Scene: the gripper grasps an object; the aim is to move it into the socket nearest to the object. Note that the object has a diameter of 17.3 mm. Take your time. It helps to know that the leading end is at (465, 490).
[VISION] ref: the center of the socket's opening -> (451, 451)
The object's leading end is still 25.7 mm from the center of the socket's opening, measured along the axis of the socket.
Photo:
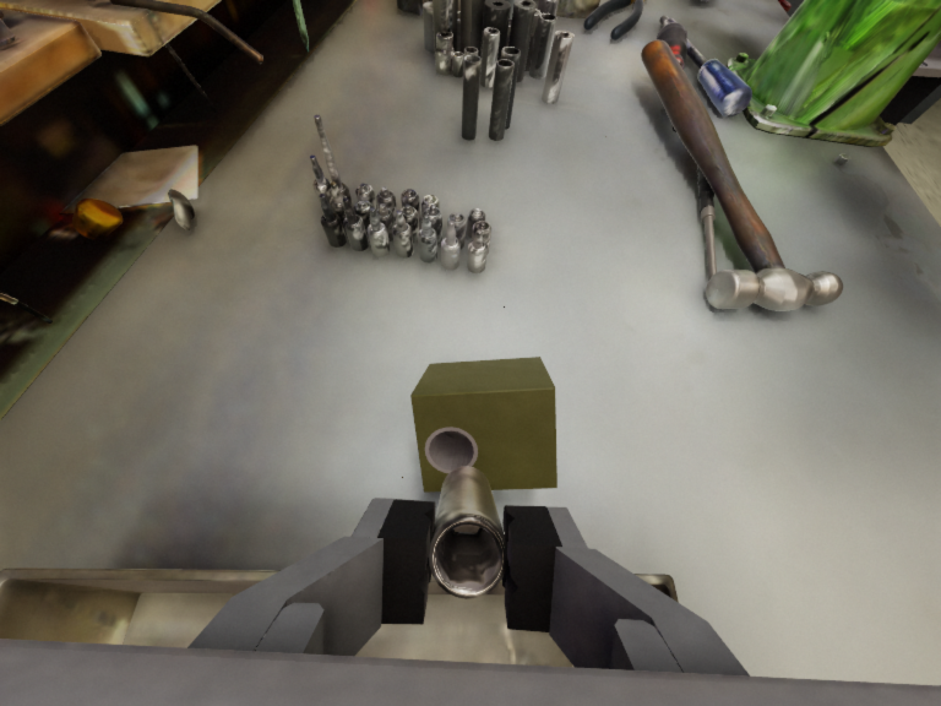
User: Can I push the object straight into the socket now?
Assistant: Not yet. Tilt the object's tail end 22 degrees farther from the camera, pivoting on its leading end. Shift the object 8.1 mm left and 1.4 mm farther from the camera. Then push it straight in.
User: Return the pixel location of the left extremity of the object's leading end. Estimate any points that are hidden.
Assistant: (441, 486)
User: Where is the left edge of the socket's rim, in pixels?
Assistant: (429, 447)
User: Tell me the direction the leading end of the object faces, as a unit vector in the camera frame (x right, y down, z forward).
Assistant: [-0.02, 0.11, 0.99]
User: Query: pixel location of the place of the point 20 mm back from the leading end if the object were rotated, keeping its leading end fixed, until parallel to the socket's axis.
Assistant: (460, 533)
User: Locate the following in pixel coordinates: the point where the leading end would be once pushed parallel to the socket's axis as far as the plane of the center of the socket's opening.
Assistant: (470, 451)
